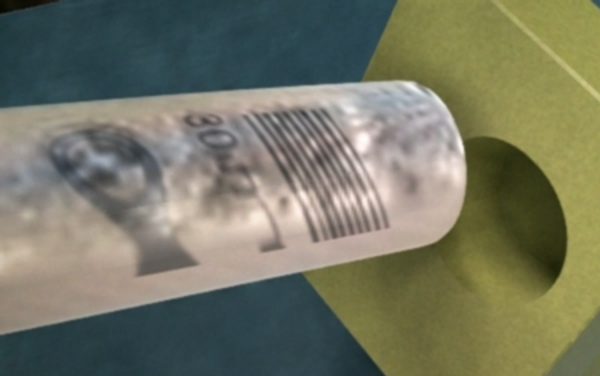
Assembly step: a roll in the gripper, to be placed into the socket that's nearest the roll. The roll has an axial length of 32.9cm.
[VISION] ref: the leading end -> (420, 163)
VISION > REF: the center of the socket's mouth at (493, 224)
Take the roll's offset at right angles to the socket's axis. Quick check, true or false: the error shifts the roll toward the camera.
False
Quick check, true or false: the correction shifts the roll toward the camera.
True
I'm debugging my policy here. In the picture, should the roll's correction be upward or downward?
Downward
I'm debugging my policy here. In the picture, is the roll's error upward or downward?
Upward
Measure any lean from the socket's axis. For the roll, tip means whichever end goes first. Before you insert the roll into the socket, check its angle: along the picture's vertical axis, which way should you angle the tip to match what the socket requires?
Up
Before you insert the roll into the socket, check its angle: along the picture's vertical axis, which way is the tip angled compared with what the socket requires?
Down
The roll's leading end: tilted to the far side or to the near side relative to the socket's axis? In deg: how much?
Near side, 11°
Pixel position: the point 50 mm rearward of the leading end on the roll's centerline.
(198, 192)
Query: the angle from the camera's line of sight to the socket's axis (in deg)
41°
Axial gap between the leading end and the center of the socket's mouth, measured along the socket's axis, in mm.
6.4 mm
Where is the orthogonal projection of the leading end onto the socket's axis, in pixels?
(474, 230)
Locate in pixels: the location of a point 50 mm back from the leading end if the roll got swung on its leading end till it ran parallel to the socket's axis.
(229, 212)
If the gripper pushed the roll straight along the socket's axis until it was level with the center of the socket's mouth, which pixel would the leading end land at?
(439, 157)
